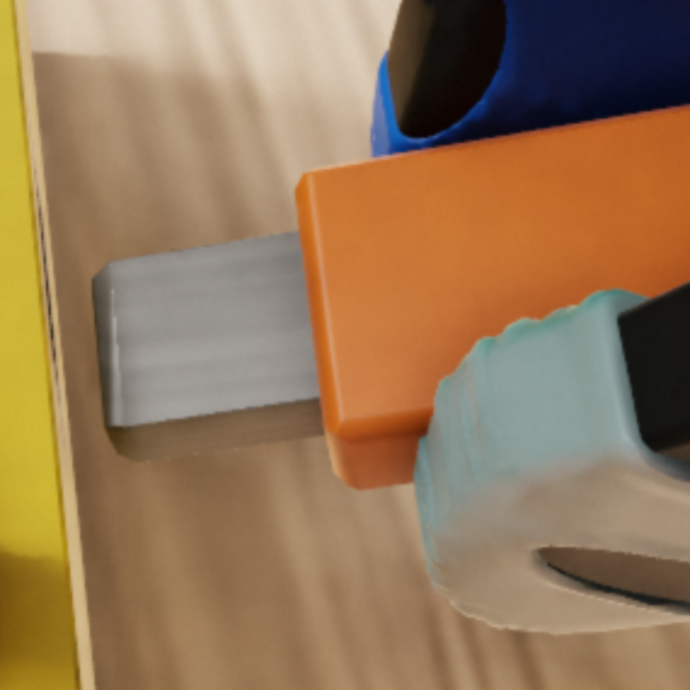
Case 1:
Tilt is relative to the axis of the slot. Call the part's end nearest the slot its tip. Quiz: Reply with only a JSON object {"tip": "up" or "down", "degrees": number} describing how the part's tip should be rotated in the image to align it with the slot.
{"tip": "up", "degrees": 3}
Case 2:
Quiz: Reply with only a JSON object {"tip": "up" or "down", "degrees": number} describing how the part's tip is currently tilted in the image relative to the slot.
{"tip": "down", "degrees": 3}
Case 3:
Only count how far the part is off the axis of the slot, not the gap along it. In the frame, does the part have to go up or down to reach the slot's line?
It has to go up in the frame.
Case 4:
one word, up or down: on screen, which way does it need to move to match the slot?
up
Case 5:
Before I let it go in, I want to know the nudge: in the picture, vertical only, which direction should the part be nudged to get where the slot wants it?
Up
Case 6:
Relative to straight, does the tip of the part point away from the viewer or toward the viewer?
away
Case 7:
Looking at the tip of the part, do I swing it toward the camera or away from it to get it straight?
Toward
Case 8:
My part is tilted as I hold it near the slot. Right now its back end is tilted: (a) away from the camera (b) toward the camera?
b
